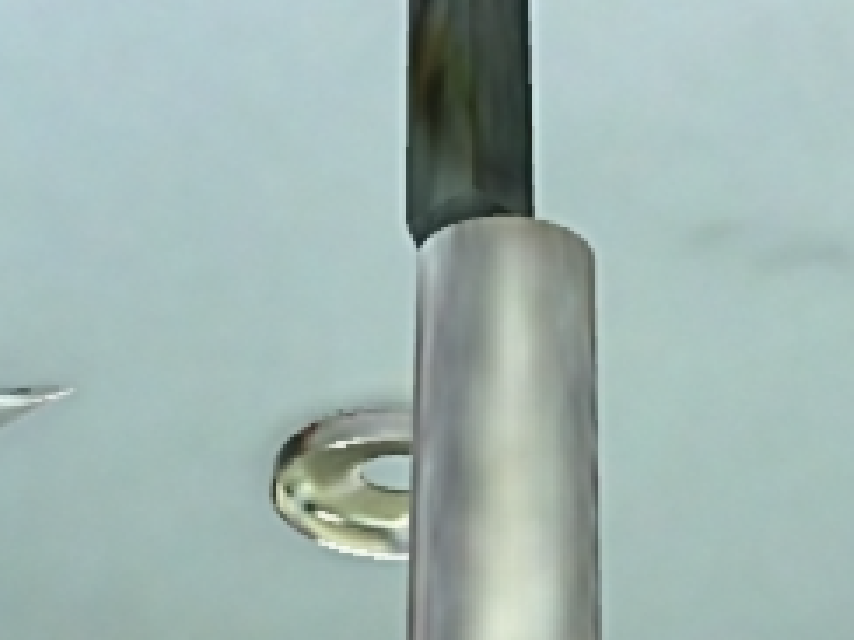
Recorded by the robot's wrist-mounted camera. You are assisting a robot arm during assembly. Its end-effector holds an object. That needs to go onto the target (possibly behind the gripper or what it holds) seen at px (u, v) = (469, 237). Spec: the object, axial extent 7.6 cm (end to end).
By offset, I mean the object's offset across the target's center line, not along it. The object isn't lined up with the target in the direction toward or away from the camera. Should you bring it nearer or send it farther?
Nearer
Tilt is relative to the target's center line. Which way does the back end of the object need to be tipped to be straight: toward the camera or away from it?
The back end needs to be tipped toward the camera.
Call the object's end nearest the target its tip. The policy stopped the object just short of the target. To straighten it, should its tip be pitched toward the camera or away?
Its tip should be pitched away from the camera.
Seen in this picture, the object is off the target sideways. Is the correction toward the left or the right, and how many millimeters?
Toward the left, 2.6 mm
